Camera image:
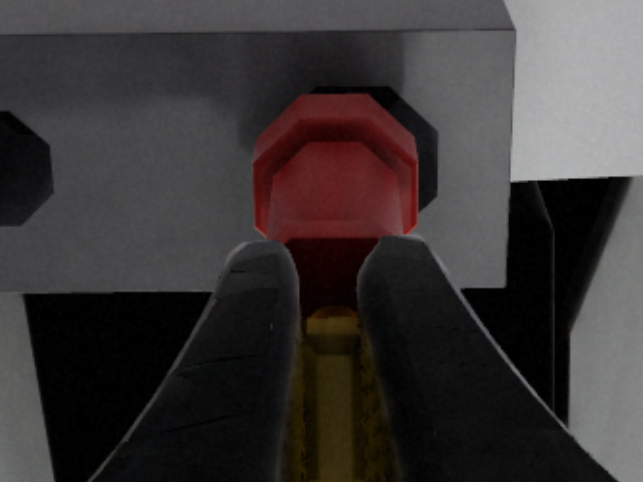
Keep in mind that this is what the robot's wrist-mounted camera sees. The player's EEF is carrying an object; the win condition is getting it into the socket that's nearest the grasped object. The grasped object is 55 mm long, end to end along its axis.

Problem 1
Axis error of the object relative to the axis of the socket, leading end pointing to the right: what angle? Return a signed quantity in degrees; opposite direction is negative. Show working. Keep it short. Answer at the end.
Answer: Leading end at [335, 165]
50 mm back along its center line: [334, 388]
If it were straight, that would be at [340, 406]
The difference has a component of 5.3 px to the left
At about 11.6 px/mm, that's 5.3 / 11.6 = 0.5 mm
Its tail end leans asin(0.5 / 50) = 1° that way, so its leading end points to the right
Answer: 1

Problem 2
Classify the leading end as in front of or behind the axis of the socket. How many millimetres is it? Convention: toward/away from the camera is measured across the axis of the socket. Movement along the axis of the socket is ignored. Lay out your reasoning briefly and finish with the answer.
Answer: Leading end at [335, 165], socket at [352, 165]
Gap along the axis ≈ 6.0 mm
Pushed straight in, it lands at [335, 145]
Its miss has a component of 20.9 px toward the viewer
Scale that way ≈ 7.26 px/mm
Offset = 20.9 / 7.26 = 2.9 mm
Answer: 2.9 mm in front

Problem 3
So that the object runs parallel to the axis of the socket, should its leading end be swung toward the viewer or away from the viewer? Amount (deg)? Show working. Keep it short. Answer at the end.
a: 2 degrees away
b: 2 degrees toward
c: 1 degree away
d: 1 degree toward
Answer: If it were straight, the object would be seen about 25° from end-on
It's seen about 23° from end-on
Its tail end leans 25 - 23 = 2° toward the viewer, so its leading end points away from the viewer
Answer: b
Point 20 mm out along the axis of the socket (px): [356, 240]
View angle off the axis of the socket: 25 degrees
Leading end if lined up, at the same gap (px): [353, 185]
